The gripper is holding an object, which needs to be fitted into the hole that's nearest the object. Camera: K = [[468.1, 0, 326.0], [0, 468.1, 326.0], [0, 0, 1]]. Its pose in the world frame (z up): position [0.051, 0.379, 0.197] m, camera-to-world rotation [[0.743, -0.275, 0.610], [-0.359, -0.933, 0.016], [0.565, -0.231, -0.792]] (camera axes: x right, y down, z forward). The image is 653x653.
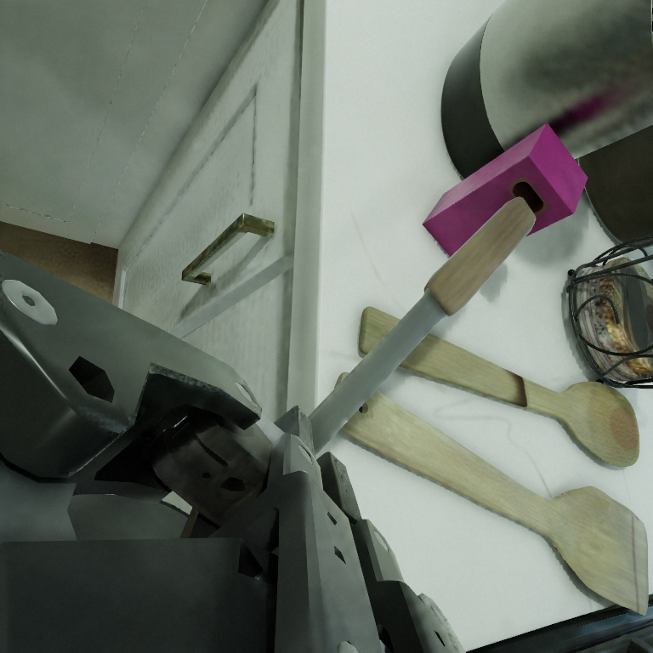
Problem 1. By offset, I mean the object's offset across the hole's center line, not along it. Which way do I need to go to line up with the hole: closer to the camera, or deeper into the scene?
Deeper into the scene.
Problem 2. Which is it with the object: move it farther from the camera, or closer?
Move it farther from the camera, 2.7 mm.
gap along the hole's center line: 15.6 mm
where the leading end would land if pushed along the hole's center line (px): (532, 194)
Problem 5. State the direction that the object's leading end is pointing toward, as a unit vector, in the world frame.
[0.95, 0.30, 0.05]
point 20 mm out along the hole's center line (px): (518, 216)
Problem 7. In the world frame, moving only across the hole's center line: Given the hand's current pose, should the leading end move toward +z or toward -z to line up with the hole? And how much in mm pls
3.1 mm -z
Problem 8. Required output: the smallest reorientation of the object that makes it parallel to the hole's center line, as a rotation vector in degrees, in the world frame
[-1, 2, 10]
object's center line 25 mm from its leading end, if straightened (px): (512, 235)
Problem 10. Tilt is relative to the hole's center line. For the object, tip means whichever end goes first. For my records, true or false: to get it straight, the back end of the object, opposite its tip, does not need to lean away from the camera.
False
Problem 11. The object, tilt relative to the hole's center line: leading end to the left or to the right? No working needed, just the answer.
right
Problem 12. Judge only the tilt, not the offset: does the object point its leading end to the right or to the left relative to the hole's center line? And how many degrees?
9° right
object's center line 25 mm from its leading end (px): (505, 229)
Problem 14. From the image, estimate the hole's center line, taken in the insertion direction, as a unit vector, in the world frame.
[0.89, 0.45, 0.00]
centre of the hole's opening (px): (527, 197)
